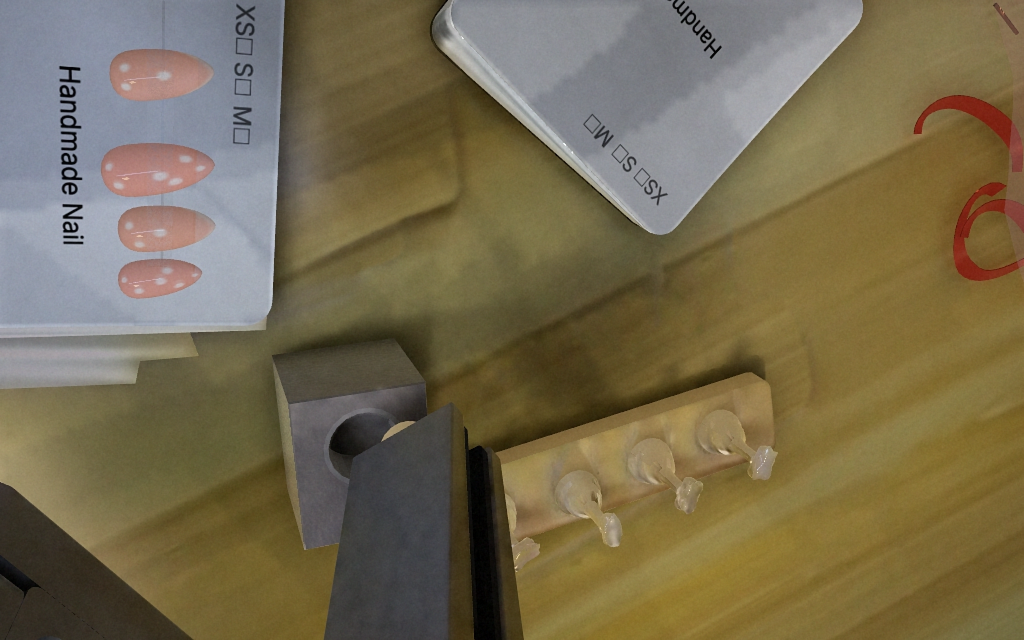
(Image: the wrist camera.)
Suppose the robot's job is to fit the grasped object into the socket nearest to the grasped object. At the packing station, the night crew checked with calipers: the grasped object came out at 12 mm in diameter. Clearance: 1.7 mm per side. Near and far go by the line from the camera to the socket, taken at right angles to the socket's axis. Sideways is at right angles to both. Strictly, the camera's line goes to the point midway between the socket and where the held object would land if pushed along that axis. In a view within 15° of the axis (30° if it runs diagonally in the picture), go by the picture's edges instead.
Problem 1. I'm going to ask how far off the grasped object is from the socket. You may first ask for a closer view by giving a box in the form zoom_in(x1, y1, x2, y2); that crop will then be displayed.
zoom_in(300, 340, 540, 580)
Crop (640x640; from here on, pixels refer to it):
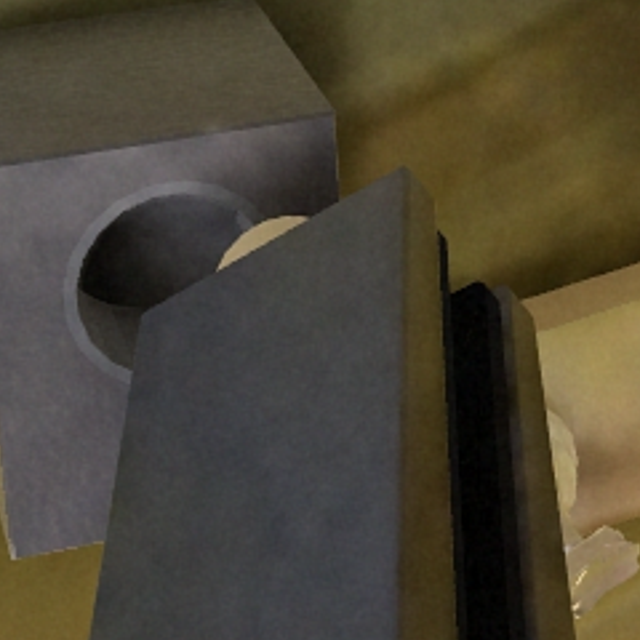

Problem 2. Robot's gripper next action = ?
Swing the grasped object's back end 12° left, pivoting on its leading end. Shift the grasped object 7.0 mm left. Then push it straight in.

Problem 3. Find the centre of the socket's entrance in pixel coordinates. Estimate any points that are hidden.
[175, 286]

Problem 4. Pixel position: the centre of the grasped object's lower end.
[282, 292]

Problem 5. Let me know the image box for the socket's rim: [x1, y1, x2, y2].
[75, 192, 272, 377]

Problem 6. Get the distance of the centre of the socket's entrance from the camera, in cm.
22.0 cm

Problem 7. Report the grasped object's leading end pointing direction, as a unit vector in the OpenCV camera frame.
[-0.50, -0.18, 0.85]
